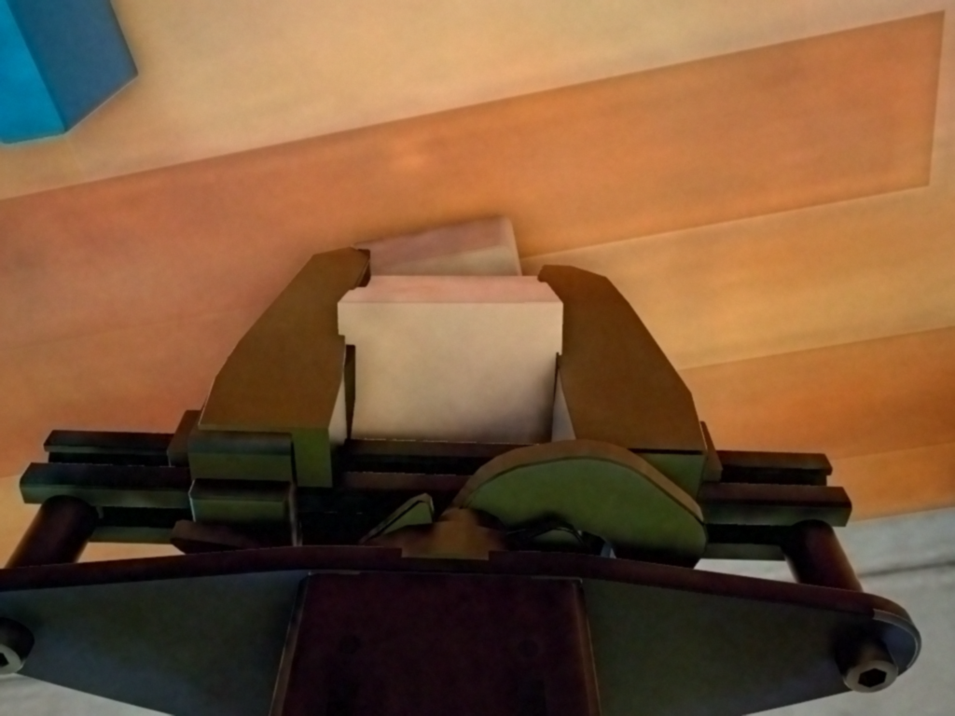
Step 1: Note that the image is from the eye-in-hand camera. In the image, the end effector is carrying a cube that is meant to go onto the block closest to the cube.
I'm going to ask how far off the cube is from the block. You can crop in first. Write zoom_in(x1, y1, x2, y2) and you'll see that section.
zoom_in(140, 130, 590, 580)
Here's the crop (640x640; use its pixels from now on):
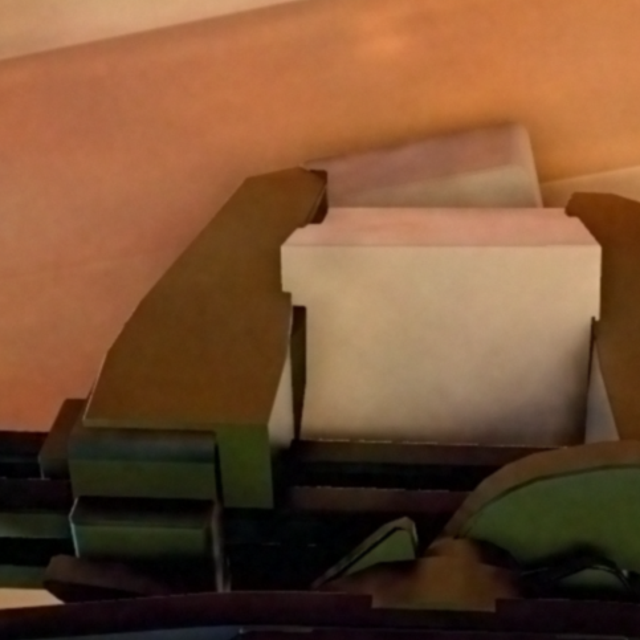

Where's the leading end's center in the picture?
(443, 329)

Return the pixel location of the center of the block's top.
(428, 294)

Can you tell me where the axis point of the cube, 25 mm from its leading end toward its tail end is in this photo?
(442, 385)

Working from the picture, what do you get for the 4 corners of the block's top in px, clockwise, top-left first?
(274, 212), (528, 165), (570, 370), (341, 407)

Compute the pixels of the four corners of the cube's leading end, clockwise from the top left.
(314, 207), (571, 207), (566, 445), (320, 446)

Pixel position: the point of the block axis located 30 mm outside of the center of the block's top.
(416, 450)

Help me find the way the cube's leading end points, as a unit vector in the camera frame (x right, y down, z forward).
[-0.02, -0.21, 0.98]

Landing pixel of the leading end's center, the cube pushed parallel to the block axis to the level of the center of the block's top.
(445, 296)

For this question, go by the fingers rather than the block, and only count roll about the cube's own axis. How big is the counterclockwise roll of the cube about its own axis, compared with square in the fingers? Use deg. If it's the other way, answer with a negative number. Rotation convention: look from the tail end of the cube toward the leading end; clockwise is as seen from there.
+2

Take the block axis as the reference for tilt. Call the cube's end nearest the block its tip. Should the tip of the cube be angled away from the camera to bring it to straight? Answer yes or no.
no

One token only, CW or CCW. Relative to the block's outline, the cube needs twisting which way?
CCW

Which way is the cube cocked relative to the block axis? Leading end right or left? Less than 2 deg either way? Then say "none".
none

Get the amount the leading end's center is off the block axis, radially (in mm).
2 mm
